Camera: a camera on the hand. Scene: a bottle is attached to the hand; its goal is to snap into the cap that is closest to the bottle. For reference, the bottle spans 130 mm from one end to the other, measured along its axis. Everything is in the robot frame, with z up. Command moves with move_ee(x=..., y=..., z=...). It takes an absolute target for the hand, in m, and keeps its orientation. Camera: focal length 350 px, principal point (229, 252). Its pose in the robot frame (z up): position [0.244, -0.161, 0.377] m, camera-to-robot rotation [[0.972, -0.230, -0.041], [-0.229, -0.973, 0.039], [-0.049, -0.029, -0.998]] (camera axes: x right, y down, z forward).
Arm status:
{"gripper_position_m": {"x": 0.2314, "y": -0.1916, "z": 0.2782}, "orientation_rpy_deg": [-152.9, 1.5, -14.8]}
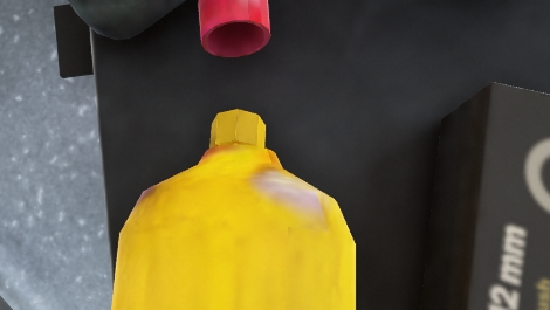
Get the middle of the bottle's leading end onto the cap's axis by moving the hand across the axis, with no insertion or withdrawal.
move_ee(x=0.2320, y=-0.1915, z=0.2763)
